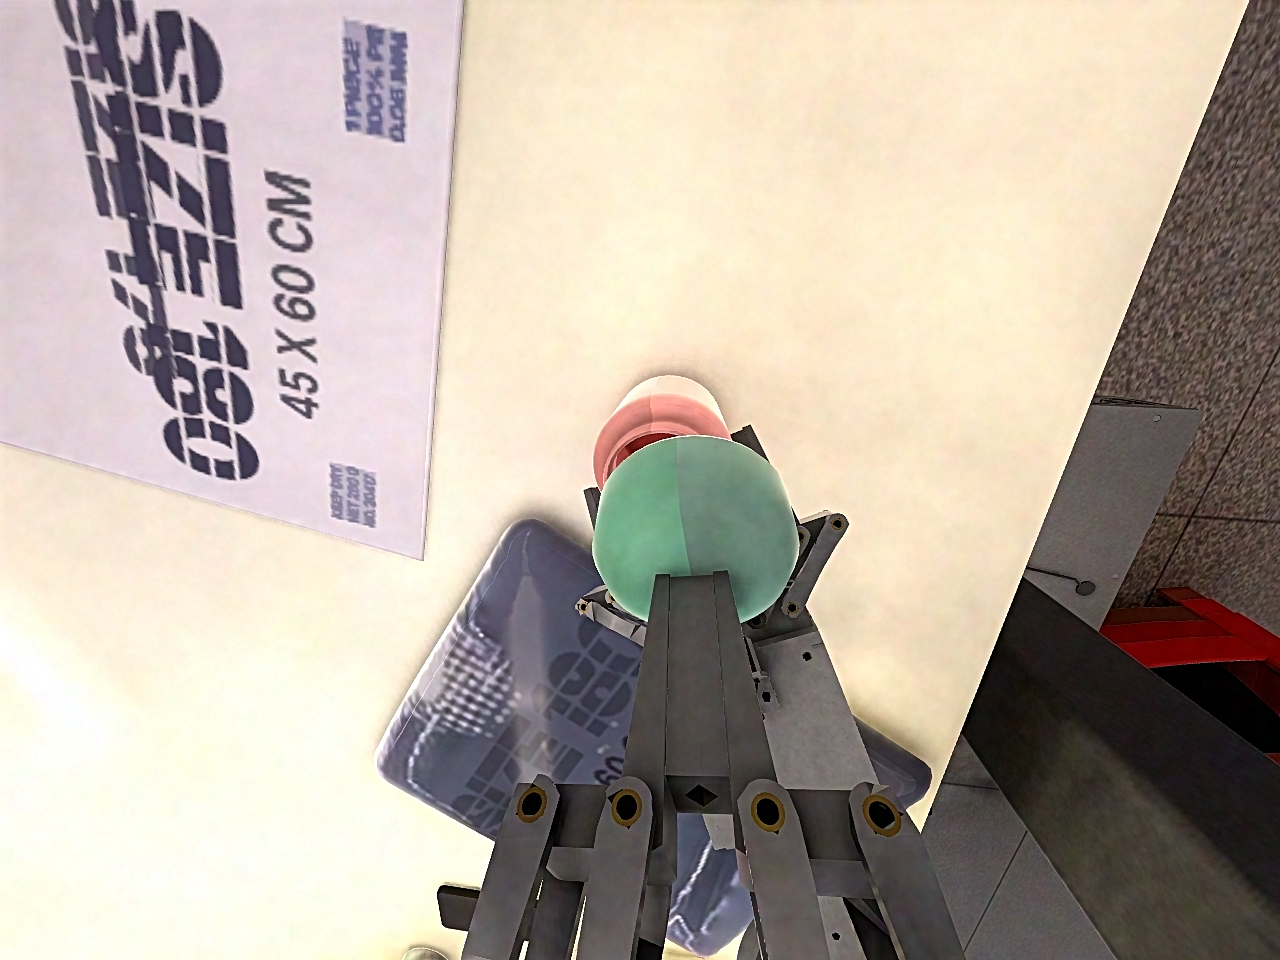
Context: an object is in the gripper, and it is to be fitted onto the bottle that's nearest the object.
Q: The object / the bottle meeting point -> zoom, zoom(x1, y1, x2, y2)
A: zoom(570, 320, 870, 620)
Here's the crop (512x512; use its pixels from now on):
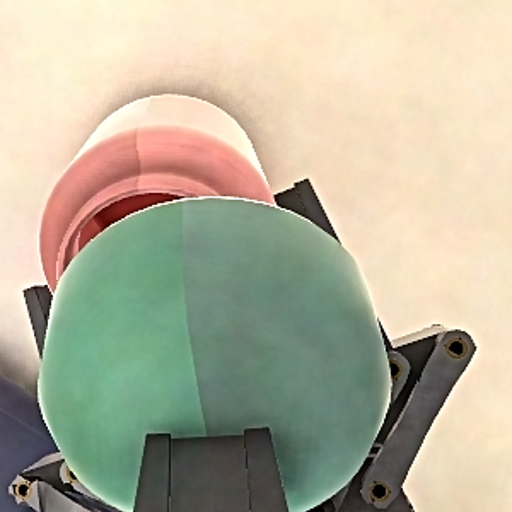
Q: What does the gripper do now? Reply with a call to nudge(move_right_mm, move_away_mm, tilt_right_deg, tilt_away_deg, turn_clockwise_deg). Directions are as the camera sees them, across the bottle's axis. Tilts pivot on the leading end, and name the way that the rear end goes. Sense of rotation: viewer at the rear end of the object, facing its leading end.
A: nudge(-14.3, 1.9, -1, -15, 0)
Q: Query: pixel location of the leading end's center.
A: (207, 325)
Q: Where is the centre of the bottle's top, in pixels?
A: (154, 274)
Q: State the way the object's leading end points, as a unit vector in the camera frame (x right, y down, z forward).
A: [0.08, -0.57, 0.82]
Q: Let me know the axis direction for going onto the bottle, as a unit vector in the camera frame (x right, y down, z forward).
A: [0.10, -0.34, 0.94]
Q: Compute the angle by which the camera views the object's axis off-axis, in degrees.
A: 39
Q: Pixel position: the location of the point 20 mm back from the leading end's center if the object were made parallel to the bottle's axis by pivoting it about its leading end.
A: (208, 363)
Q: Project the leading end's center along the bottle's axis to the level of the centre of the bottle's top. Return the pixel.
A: (204, 271)
